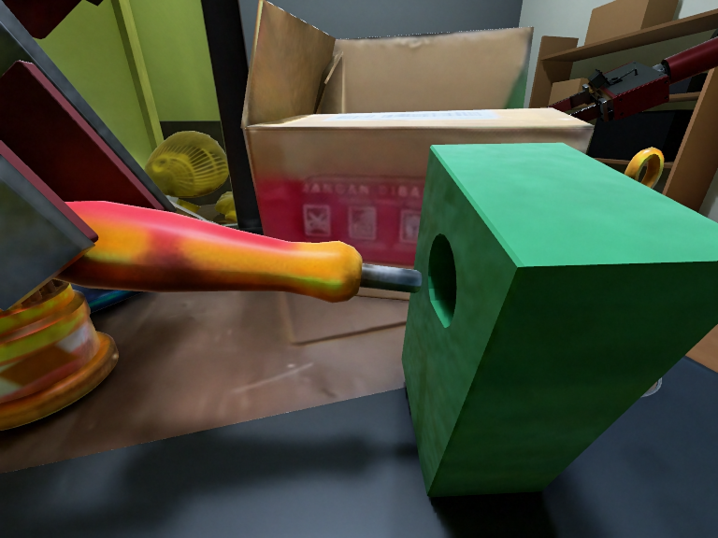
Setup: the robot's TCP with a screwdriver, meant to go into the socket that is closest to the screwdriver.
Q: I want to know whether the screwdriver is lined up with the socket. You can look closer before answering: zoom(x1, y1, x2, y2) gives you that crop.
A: zoom(170, 50, 490, 370)
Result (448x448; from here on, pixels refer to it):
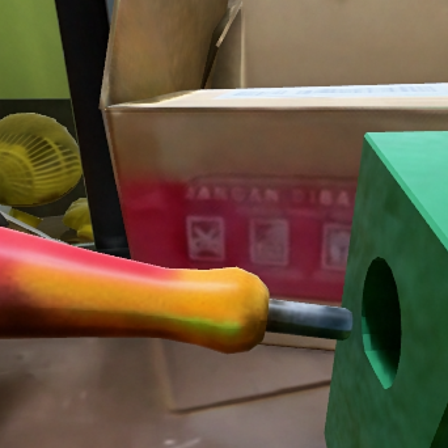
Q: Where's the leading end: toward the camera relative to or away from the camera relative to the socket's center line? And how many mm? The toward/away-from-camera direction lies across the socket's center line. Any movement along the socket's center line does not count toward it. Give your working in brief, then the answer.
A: Leading end at [348, 324], socket at [378, 323]
Gap along the axis ≈ 3.1 mm
Pushed straight in, it lands at [364, 324]
Its miss has a component of 14.3 px away from the camera
Scale that way ≈ 1.51 px/mm
Offset = 14.3 / 1.51 = 9.5 mm
Answer: away, 9.5 mm
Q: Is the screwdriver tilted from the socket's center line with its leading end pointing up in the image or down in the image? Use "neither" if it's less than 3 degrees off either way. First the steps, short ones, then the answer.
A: Leading end at [348, 324]
50 mm back along its center line: [80, 292]
If it were straight, that would be at [85, 332]
The difference has a component of 39.0 px up in the image
At about 5.4 px/mm, that's 39.0 / 5.4 = 7.2 mm
Its tail end leans asin(7.2 / 50) = 8° that way, so its leading end points down in the image
Answer: down
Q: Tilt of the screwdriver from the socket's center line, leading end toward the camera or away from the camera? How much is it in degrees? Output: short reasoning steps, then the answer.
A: If it were straight, the screwdriver would be seen about 77° from end-on
It's seen about 73° from end-on
Its tail end leans 77 - 73 = 4° toward the camera, so its leading end points away from the camera
Answer: away, 4 degrees
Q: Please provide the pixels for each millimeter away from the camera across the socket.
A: 1.7
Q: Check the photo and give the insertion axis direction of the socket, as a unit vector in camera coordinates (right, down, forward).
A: [1.00, -0.03, 0.03]
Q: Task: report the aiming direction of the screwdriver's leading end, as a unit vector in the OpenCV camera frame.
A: [0.99, 0.12, 0.10]
